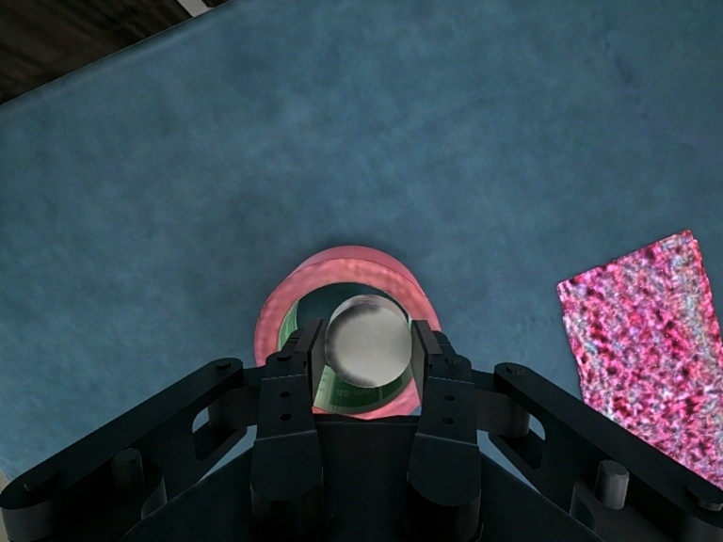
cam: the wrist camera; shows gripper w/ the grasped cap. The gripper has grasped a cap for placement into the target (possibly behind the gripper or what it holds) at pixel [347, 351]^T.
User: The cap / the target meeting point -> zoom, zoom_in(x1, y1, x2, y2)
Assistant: zoom_in(240, 140, 550, 450)
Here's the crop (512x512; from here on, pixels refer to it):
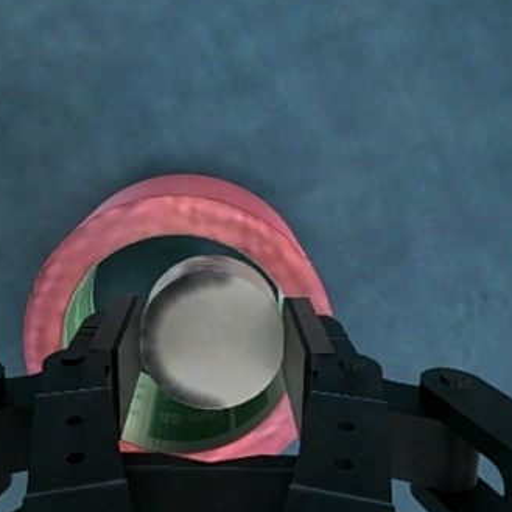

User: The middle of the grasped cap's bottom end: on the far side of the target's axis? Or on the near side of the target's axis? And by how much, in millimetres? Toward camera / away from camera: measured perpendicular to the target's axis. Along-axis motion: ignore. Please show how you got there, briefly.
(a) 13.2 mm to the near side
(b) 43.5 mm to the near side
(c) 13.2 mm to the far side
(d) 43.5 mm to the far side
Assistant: Leading end at (211, 318), target at (178, 349)
Gap along the axis ≈ 4.9 mm
Pushed straight in, it lands at (211, 312)
Its miss has a component of 39.2 px to the near side
Scale that way ≈ 2.96 px/mm
Offset = 39.2 / 2.96 = 13.2 mm
Answer: a

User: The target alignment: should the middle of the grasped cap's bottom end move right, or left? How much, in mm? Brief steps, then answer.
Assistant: Leading end at (211, 318), target at (178, 349)
Gap along the axis ≈ 4.9 mm
Pushed straight in, it lands at (211, 312)
Its miss has a component of 30.9 px right
Scale that way ≈ 3.16 px/mm
Offset = 30.9 / 3.16 = 9.8 mm
Answer: 9.8 mm left

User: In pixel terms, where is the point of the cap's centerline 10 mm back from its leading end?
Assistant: (211, 331)

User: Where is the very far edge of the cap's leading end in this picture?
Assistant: (206, 379)

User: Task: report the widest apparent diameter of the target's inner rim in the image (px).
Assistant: 238

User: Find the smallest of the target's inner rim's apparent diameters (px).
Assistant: 219

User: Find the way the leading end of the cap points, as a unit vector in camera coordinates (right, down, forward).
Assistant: [0.02, -0.19, 0.98]

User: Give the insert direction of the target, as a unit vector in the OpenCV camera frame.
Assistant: [0.02, -0.20, 0.98]

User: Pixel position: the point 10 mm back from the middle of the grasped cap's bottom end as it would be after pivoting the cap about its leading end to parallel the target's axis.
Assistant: (211, 331)

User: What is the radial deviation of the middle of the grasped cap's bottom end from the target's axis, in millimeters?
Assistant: 16.5
